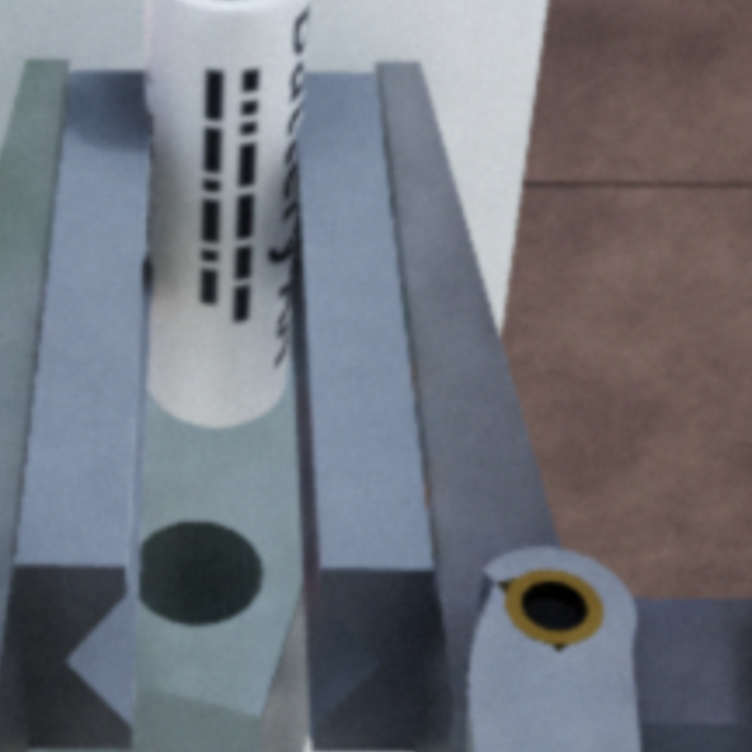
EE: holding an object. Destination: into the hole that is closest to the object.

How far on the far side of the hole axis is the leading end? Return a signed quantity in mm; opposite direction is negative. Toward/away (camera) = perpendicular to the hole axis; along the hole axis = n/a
-5
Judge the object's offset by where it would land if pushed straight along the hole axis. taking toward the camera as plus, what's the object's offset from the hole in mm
+5 mm
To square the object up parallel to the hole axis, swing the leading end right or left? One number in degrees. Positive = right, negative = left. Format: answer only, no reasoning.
0
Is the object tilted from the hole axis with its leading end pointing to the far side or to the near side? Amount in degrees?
0°
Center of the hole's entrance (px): [196, 571]
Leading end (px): [215, 388]
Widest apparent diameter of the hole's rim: 133 px
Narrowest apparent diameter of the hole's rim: 104 px
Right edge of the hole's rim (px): [263, 573]
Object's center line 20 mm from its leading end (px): [220, 236]
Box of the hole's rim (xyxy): [130, 521, 262, 625]
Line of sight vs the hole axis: 40°
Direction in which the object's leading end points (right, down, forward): [-0.01, 0.79, 0.61]
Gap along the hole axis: 34 mm
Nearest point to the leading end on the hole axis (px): [200, 355]
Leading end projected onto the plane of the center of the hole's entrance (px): [210, 606]
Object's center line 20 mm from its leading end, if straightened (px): [219, 237]
